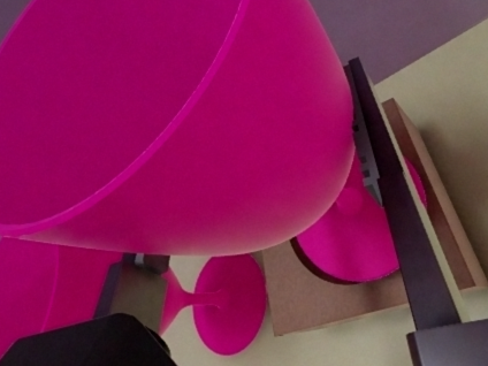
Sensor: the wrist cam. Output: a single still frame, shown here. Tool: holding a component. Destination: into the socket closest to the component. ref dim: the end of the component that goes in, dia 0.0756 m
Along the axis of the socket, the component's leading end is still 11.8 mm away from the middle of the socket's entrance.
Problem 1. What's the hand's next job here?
Tilt the component's rear end 3° down in the image and 3° farther from the camera, pivoting on its leading end. Shift the component 7 mm down in the image and 11 mm farther from the camera. Then push it straight in.
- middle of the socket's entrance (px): (341, 211)
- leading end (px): (353, 204)
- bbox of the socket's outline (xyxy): [286, 148, 407, 284]
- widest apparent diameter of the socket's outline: 136 px
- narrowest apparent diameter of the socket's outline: 121 px
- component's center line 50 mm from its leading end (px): (318, 180)
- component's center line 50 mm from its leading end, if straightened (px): (311, 184)
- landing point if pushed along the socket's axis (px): (361, 207)
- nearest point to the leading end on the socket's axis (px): (332, 208)
